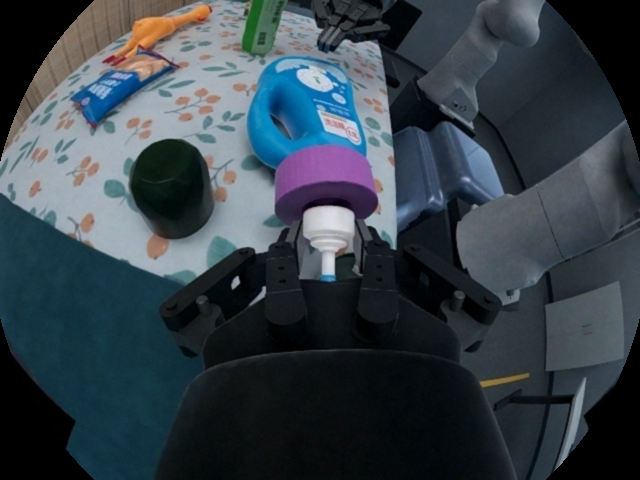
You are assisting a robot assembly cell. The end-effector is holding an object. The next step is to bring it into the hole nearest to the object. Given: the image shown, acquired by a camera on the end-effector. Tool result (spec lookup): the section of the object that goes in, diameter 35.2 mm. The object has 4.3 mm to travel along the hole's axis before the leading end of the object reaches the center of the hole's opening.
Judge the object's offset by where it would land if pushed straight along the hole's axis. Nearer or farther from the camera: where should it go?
farther
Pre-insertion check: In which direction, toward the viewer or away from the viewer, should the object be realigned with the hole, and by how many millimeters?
Away from the viewer, 2.4 mm
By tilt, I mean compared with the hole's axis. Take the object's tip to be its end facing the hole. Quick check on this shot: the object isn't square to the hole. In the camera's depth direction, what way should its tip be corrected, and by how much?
Away from the camera, 6°
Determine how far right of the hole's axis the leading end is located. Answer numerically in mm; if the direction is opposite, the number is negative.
1.0
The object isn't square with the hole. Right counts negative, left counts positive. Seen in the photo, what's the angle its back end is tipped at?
6°
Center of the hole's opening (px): [327, 211]
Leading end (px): [328, 214]
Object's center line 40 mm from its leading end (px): [328, 272]
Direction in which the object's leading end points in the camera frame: [0.02, -0.97, 0.23]
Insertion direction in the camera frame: [-0.08, -0.94, 0.34]
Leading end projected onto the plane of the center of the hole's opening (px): [328, 209]
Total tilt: 9 degrees
